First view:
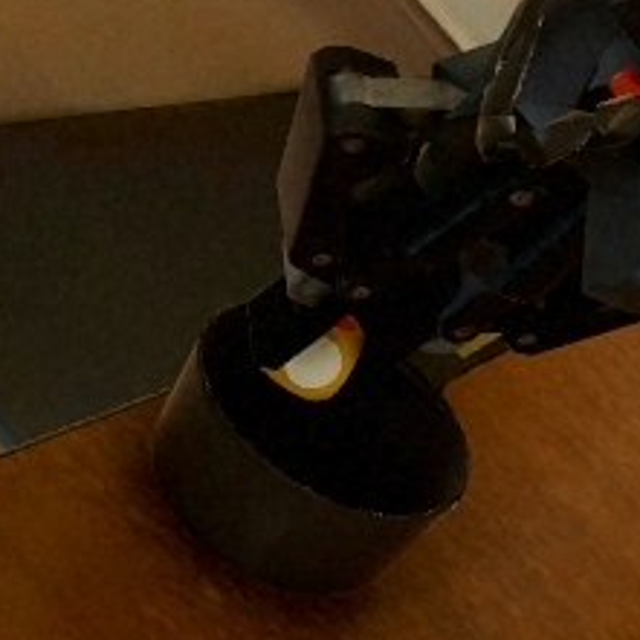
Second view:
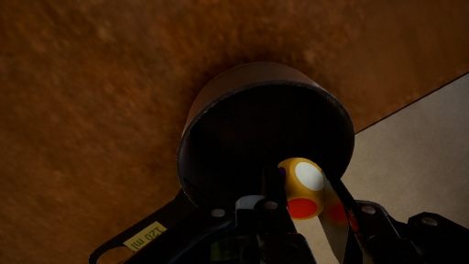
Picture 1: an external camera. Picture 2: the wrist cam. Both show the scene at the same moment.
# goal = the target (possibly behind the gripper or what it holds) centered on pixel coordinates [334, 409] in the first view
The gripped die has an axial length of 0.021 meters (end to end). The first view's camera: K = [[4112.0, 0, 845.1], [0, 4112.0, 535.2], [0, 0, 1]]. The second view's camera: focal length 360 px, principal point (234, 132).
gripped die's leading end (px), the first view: (289, 378)
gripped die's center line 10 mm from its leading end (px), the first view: (309, 348)
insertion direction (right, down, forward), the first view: [-0.56, 0.67, 0.49]
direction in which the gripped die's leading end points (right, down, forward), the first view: [-0.56, 0.78, 0.27]
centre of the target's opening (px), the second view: (266, 160)
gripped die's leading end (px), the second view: (295, 171)
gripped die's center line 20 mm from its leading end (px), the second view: (300, 205)
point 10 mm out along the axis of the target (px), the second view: (270, 173)
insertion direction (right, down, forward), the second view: [-0.10, -0.52, 0.85]
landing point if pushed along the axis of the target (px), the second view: (294, 168)
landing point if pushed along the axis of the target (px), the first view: (285, 384)
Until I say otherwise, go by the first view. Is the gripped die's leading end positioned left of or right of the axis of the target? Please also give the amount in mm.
left, 14 mm
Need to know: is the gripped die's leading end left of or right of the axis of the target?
left
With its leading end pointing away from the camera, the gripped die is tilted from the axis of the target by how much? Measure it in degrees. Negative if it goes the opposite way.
-14
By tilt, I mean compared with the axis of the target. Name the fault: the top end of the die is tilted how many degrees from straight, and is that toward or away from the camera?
14 degrees away from the camera
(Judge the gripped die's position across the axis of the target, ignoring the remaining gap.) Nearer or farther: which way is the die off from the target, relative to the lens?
Nearer
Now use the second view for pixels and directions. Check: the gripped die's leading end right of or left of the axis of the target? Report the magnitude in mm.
right, 11 mm
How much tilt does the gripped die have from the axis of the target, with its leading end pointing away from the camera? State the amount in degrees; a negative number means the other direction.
-9
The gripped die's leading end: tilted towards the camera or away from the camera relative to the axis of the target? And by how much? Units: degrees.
towards, 9°
